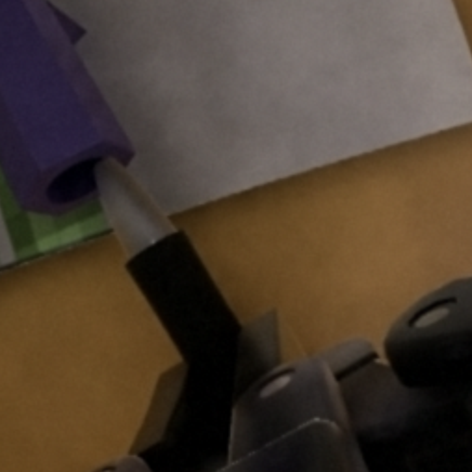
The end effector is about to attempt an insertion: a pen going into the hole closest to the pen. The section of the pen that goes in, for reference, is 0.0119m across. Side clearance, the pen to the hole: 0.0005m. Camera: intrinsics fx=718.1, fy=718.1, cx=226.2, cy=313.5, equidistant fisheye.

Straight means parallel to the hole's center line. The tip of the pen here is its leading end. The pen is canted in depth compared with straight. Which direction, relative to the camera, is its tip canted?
Toward the camera
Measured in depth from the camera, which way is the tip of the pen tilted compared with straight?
Toward the camera
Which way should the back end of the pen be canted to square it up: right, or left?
It should be canted left.
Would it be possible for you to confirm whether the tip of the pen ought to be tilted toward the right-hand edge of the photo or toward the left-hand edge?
It ought to be tilted toward the right-hand edge.
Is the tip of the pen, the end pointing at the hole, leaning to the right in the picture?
No
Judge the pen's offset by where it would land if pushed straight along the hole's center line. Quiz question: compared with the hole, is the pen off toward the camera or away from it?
Toward it
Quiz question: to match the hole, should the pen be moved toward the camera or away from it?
Away from it
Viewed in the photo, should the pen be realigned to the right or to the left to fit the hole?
Left
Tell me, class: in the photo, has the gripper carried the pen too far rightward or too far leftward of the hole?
It has carried it too far rightward.
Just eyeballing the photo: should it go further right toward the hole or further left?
It should go further left.
